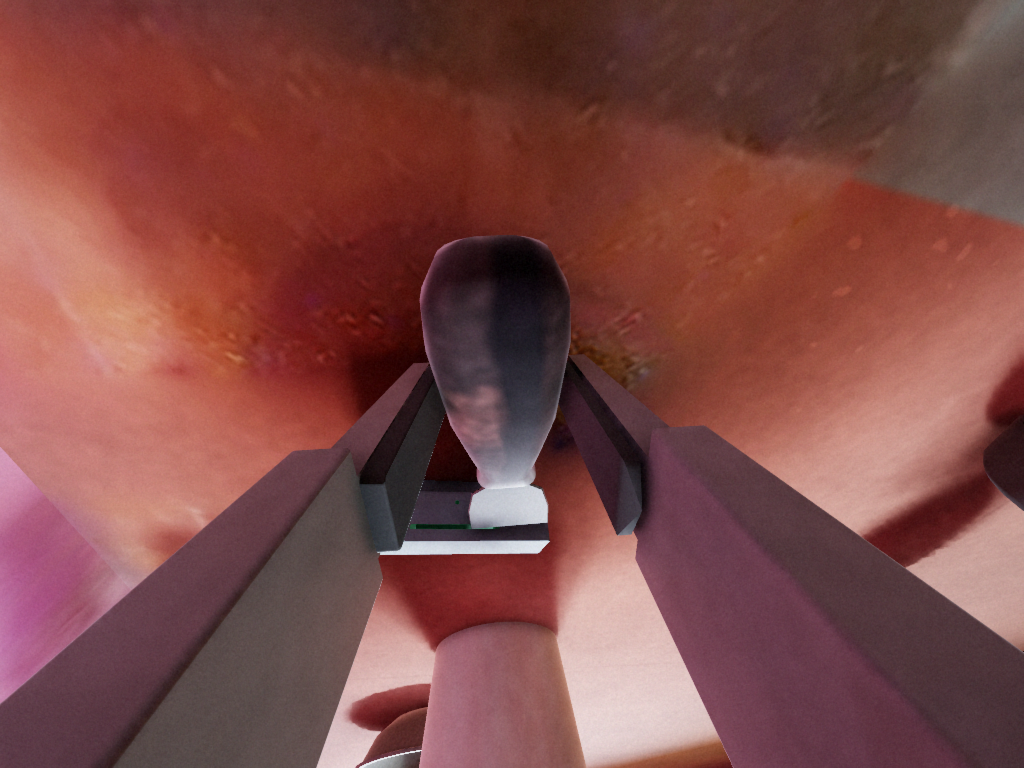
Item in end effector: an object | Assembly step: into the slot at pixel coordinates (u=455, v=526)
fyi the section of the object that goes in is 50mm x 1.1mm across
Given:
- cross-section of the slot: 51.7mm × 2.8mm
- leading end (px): (509, 524)
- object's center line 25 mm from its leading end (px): (508, 514)
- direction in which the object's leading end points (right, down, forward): [0.01, 0.59, 0.81]
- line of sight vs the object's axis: 12°
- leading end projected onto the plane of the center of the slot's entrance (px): (507, 528)
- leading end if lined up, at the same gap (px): (456, 523)
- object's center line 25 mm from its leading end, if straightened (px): (517, 511)

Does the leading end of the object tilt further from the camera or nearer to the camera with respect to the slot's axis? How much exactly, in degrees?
9° further

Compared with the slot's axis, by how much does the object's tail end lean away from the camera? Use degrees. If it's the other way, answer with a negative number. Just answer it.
-9

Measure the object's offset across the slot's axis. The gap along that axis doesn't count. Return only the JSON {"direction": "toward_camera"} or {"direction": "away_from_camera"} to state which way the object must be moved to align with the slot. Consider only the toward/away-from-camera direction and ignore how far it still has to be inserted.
{"direction": "toward_camera"}

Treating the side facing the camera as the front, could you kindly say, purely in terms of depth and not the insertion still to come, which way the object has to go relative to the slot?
Toward the front

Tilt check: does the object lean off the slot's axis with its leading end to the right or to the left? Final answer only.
right

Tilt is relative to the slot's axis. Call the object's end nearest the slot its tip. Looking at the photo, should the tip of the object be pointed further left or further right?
It should be pointed further left.

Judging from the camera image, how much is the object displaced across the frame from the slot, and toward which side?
32.2 mm toward the right

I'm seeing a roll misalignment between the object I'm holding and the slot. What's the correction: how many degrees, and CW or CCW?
2° CW
